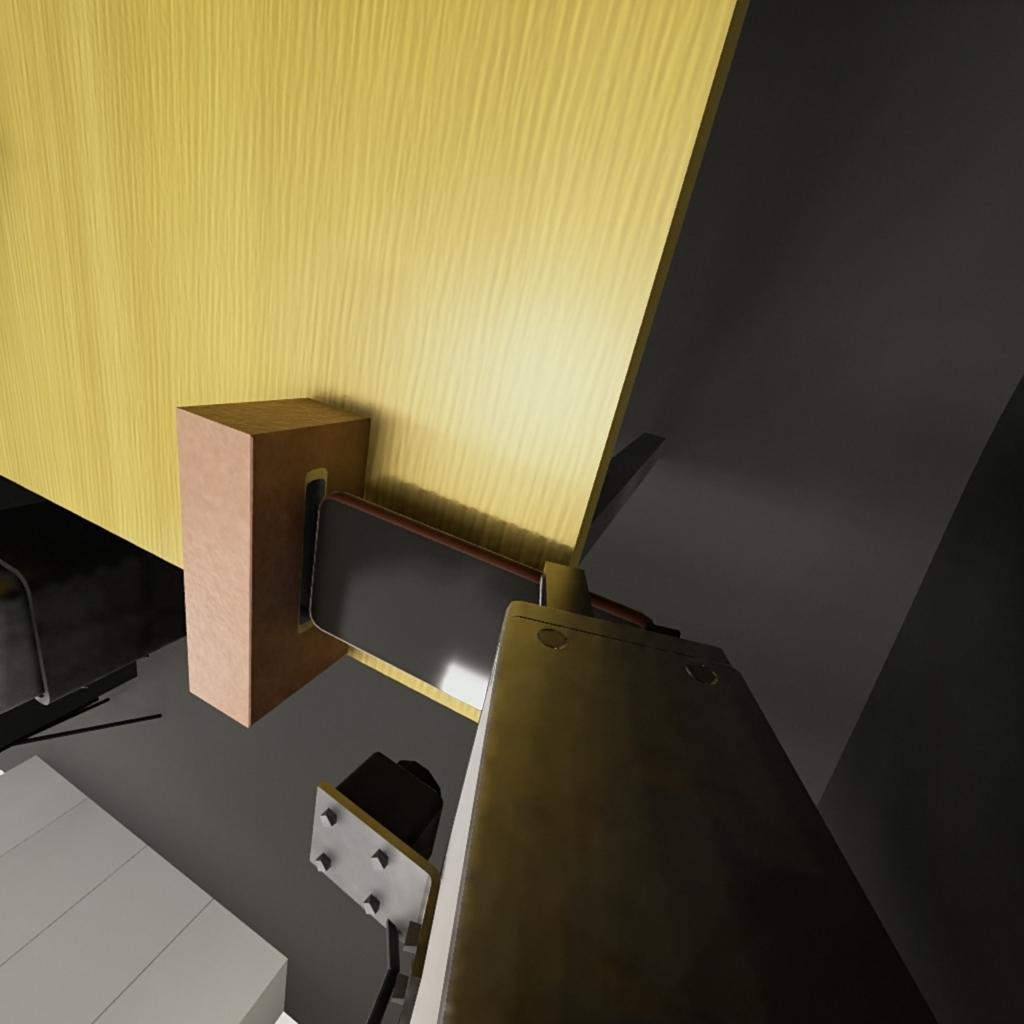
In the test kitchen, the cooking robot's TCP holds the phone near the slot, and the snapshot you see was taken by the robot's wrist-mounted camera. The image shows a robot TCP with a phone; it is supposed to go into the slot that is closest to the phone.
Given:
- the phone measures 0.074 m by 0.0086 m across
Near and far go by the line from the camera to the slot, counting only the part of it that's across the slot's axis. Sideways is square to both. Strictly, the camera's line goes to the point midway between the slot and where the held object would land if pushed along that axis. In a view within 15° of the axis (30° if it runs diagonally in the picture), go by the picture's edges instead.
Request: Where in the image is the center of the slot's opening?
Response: [311, 554]

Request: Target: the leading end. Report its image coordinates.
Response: [318, 557]

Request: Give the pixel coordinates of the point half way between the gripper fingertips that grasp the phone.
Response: [538, 659]

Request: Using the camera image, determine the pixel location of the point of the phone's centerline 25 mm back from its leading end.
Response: [360, 576]

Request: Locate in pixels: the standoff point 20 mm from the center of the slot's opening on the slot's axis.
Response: [345, 569]

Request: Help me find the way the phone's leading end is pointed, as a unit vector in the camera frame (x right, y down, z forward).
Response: [-0.90, -0.34, 0.27]

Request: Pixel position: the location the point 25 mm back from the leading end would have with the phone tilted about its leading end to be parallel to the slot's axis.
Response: [360, 576]

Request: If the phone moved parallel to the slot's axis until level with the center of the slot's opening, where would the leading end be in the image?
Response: [315, 556]

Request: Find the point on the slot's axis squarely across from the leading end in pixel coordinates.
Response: [315, 556]

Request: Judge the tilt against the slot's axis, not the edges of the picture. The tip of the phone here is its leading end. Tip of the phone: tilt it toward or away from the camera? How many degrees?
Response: Away, 2°

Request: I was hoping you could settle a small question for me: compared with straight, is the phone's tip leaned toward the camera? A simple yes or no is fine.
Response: Yes

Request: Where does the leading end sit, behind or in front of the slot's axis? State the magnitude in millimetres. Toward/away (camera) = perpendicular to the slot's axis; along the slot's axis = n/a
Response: 2.6 mm behind

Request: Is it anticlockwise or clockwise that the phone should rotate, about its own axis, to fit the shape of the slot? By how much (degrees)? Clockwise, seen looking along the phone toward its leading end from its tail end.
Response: 1 degree anticlockwise
